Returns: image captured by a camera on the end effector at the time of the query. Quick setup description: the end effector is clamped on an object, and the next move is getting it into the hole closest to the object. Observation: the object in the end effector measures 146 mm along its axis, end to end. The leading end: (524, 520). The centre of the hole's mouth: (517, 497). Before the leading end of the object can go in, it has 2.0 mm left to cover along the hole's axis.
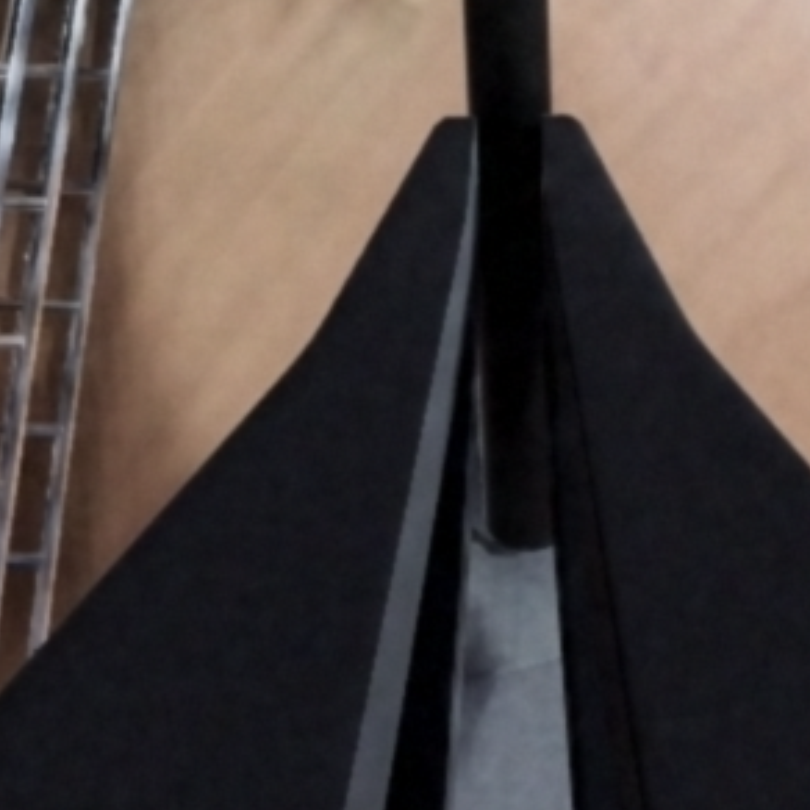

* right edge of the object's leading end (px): (565, 525)
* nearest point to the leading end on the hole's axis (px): (521, 481)
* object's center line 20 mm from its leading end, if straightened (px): (565, 346)
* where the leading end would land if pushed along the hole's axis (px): (520, 537)

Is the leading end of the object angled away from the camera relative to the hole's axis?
no

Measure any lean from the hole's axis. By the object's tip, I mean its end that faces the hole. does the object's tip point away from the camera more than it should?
no

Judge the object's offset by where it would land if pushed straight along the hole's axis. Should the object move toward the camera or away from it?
away

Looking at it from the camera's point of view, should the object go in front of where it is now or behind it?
behind
